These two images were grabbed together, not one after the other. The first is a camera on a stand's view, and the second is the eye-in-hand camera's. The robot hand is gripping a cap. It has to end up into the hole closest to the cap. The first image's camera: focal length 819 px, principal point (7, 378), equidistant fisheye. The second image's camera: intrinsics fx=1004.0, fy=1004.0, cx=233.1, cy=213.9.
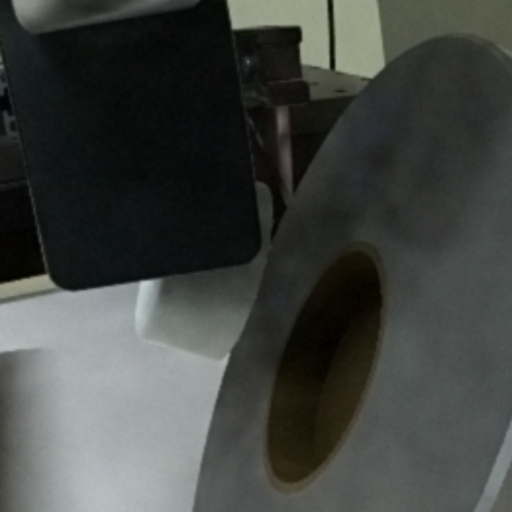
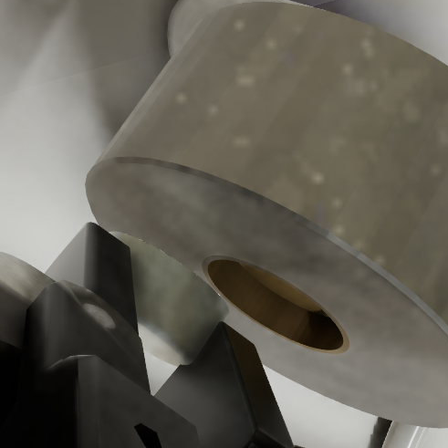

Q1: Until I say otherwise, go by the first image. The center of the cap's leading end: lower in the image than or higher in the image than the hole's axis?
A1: Higher

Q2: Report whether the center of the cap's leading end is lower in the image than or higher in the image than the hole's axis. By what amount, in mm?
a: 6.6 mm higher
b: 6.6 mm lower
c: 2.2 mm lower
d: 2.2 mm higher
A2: a

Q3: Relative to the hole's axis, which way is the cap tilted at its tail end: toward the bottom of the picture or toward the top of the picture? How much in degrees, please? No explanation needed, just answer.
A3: 3° down

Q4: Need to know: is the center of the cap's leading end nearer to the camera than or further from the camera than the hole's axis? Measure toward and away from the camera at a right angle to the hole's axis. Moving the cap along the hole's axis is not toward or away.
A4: Further

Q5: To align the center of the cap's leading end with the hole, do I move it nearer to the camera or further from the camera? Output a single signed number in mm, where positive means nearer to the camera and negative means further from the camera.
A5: +16.8

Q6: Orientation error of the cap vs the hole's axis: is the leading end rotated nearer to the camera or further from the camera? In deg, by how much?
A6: 1° nearer

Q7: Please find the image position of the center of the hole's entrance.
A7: (319, 365)

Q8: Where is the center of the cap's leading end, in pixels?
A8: (239, 272)

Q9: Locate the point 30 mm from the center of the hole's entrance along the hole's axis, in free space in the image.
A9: (37, 269)

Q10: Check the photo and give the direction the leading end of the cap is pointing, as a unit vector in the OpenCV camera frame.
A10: [0.97, 0.25, -0.01]

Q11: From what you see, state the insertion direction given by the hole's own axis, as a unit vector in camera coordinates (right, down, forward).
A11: [0.95, 0.30, 0.01]

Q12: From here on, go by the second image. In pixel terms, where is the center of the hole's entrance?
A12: (274, 306)

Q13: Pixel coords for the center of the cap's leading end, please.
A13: (167, 274)

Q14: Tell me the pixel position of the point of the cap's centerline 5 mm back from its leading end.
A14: (149, 301)

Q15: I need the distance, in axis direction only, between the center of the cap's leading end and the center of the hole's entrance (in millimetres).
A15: 7.0

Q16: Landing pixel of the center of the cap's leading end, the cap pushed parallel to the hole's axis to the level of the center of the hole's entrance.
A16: (192, 237)

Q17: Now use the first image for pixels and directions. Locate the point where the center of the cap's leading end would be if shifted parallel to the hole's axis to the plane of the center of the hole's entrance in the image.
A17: (292, 291)
